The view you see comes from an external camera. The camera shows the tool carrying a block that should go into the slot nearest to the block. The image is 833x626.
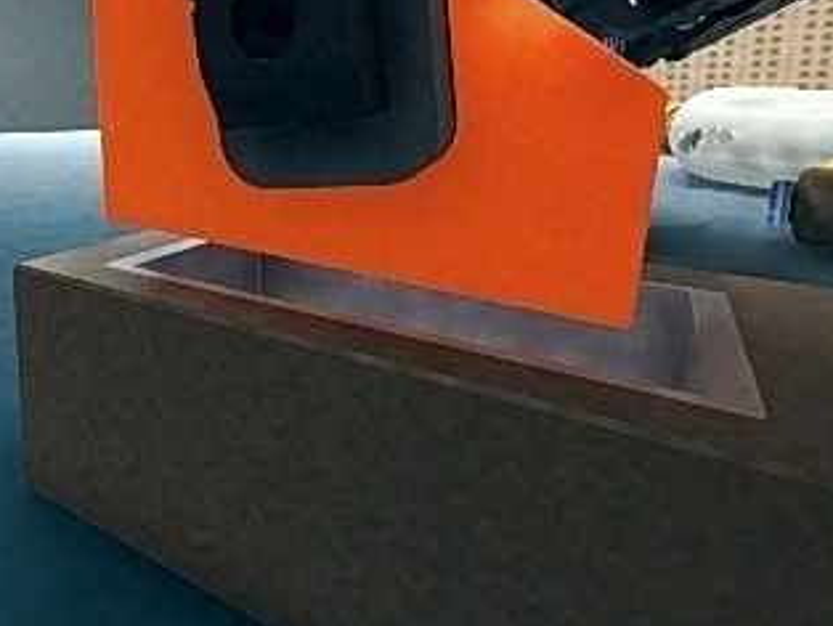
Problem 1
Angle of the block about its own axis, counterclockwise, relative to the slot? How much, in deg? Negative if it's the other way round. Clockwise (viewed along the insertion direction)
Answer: 3
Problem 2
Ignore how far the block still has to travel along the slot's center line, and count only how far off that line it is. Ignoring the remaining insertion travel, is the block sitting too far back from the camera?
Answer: Yes.
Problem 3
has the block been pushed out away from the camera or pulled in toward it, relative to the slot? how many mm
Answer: pushed out away from the camera, 2.1 mm
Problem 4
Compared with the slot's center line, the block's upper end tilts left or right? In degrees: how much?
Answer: 1° right
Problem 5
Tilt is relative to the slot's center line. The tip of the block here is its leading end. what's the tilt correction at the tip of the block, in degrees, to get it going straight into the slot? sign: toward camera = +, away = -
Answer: +4°
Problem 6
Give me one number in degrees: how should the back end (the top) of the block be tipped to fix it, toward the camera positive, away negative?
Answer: -4°
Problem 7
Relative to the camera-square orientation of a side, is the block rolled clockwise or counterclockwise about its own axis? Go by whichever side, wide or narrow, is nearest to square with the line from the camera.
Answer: Clockwise
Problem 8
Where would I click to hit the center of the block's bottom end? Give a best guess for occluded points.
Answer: [356, 229]
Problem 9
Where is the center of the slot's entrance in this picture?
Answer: [394, 277]
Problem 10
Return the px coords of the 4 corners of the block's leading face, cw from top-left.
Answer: [102, 221], [225, 181], [628, 239], [631, 332]
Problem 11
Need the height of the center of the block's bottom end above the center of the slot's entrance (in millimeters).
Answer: 5.5
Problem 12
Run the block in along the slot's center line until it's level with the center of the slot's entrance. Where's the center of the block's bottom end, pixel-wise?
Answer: [355, 270]
